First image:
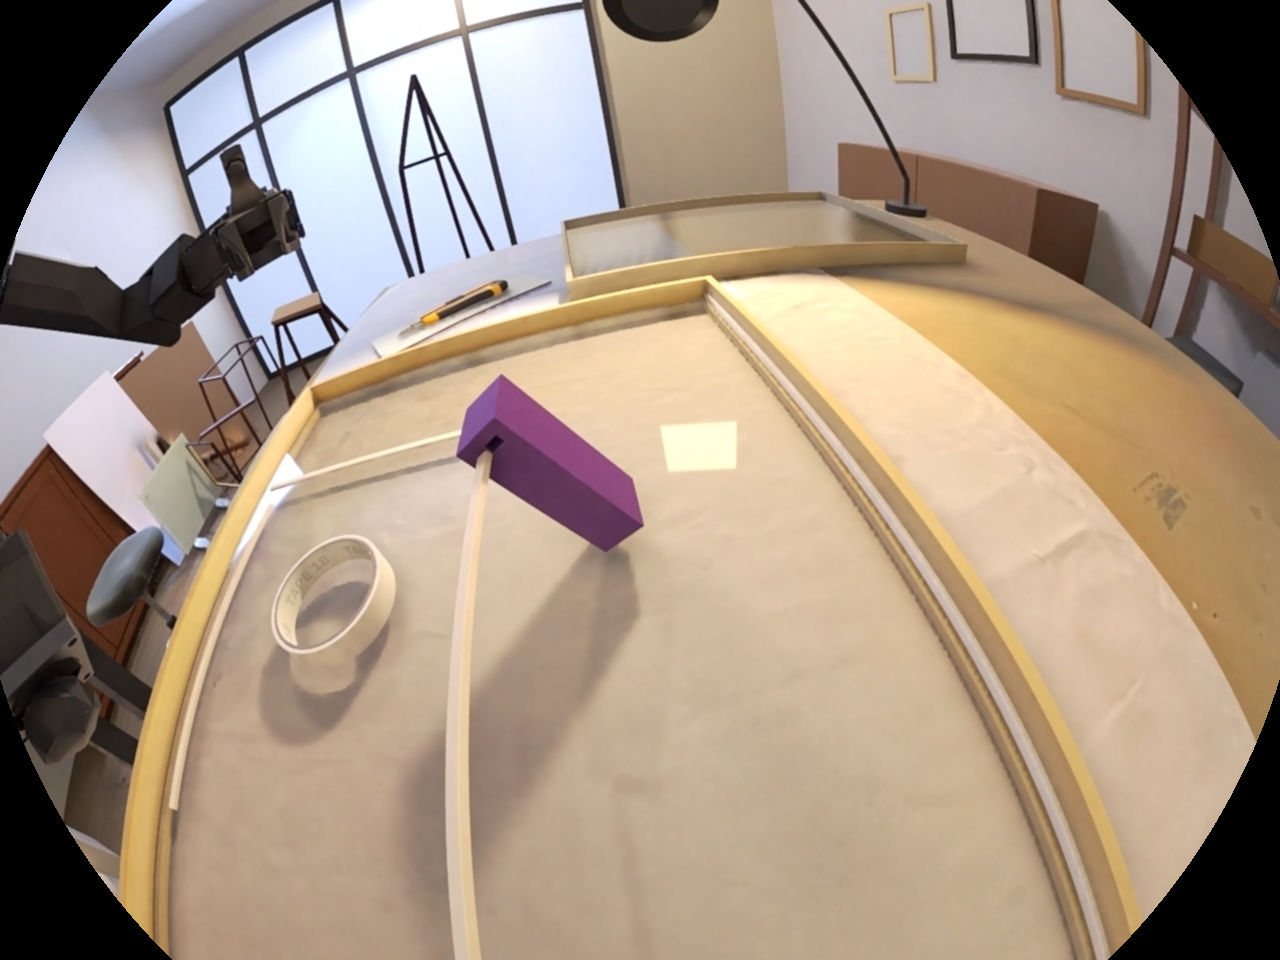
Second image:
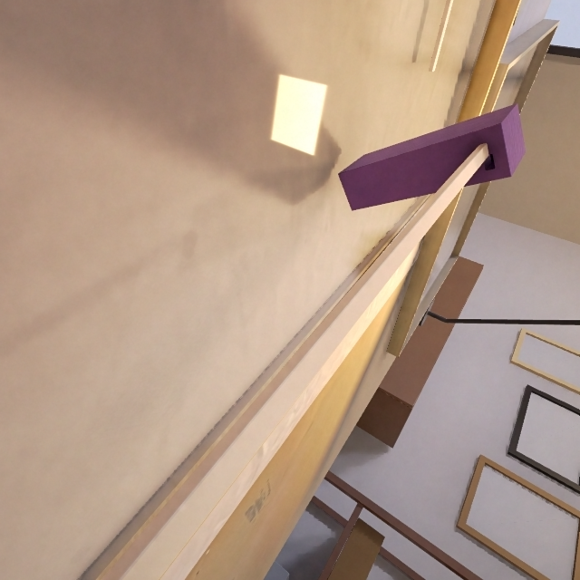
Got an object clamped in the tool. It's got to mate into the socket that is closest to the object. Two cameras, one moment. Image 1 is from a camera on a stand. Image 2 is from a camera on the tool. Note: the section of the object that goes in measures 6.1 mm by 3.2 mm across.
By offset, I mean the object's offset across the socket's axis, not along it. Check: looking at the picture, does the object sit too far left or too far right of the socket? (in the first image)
Too far left
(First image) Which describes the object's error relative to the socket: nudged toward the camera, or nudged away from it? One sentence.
It's nudged away from the camera.
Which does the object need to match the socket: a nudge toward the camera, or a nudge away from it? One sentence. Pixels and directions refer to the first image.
It needs a nudge toward the camera.
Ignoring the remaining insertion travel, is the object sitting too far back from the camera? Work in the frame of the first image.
Yes.
